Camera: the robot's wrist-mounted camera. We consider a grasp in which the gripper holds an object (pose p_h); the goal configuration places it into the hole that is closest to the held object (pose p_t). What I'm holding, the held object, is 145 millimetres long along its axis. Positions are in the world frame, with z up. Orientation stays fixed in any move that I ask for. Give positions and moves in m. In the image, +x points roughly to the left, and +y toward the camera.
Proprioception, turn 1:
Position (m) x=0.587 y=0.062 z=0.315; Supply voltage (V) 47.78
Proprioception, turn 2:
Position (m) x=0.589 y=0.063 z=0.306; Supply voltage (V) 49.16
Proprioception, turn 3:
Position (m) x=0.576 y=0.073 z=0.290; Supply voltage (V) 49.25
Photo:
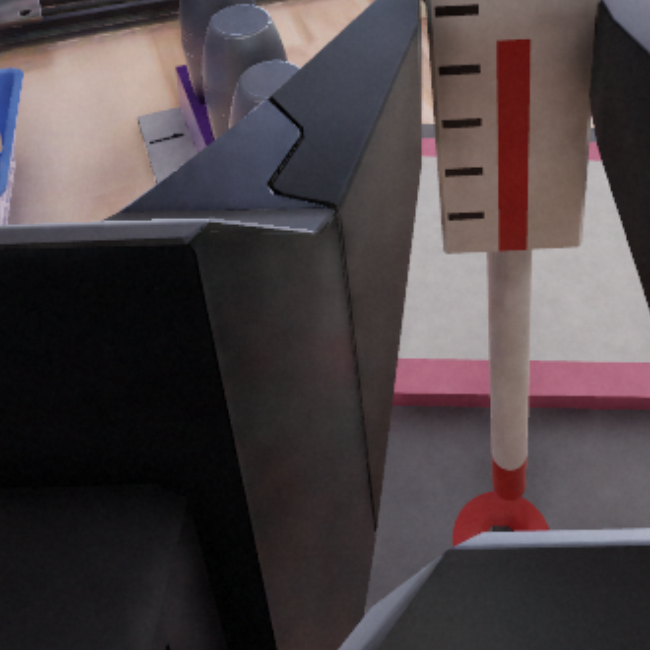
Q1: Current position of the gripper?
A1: x=0.576 y=0.073 z=0.290
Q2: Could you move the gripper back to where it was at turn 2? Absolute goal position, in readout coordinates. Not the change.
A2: x=0.589 y=0.063 z=0.306
